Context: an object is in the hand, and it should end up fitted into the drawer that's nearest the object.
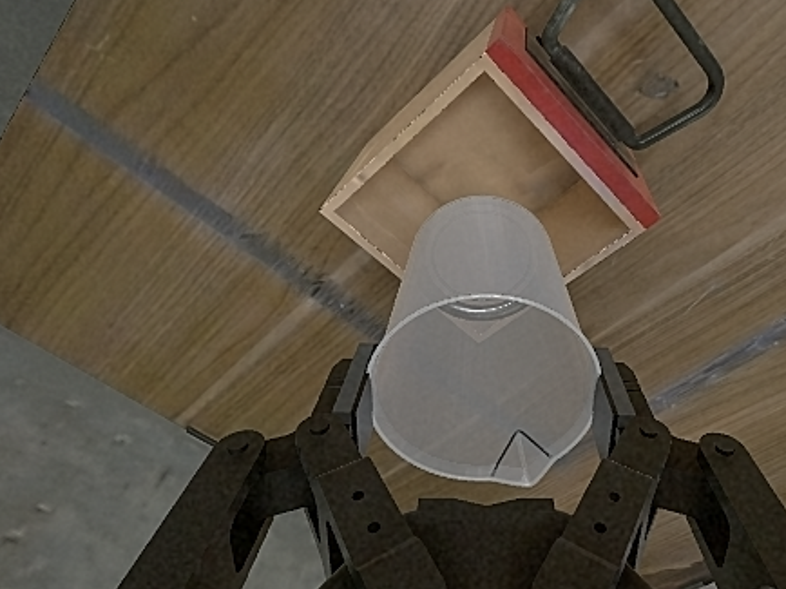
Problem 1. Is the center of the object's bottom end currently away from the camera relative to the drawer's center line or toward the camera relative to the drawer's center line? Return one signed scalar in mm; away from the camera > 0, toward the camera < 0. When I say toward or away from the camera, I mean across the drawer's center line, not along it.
15

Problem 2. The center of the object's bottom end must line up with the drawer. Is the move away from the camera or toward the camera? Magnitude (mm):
toward, 15 mm

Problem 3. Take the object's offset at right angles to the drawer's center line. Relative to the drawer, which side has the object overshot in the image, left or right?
Right

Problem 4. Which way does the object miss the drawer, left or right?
right

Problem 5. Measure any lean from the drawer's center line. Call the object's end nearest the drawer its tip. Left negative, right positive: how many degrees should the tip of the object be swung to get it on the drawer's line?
4.1°

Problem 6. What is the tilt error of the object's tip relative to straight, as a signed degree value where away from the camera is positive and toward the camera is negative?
+6.8°

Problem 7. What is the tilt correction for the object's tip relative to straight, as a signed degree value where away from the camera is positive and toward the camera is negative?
-6.8°

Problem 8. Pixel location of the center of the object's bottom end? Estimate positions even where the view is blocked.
(482, 255)

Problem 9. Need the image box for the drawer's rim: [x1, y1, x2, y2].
[332, 69, 632, 334]

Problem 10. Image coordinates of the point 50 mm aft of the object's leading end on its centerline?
(483, 314)

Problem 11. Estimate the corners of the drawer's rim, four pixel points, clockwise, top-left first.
(332, 211), (484, 69), (632, 230), (479, 334)

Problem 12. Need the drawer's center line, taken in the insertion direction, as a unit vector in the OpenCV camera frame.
[0.04, -0.50, 0.87]

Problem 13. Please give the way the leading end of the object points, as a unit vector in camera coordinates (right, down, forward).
[-0.05, -0.40, 0.91]

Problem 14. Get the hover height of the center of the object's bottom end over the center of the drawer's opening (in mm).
7 mm

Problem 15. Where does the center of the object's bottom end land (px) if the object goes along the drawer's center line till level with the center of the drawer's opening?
(483, 247)

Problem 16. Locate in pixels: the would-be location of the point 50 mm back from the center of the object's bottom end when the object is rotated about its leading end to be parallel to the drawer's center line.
(472, 325)

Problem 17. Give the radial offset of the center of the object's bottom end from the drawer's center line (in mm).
15 mm
